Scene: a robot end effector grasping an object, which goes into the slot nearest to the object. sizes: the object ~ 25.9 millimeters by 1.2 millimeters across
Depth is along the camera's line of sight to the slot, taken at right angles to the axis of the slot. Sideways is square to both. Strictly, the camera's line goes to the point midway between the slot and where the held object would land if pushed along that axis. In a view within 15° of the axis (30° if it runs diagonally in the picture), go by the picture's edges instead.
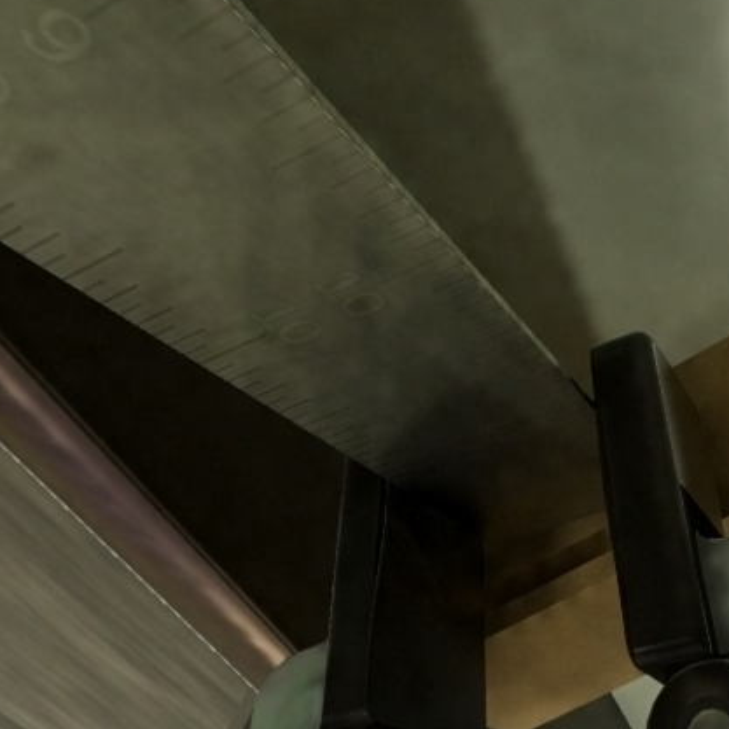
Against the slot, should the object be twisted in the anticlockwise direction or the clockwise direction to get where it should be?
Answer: anticlockwise
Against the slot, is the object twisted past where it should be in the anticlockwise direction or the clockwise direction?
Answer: clockwise
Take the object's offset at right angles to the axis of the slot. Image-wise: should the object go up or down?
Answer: Down
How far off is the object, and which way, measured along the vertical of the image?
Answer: 6 mm toward the top
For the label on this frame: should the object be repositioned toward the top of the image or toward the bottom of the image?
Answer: Bottom
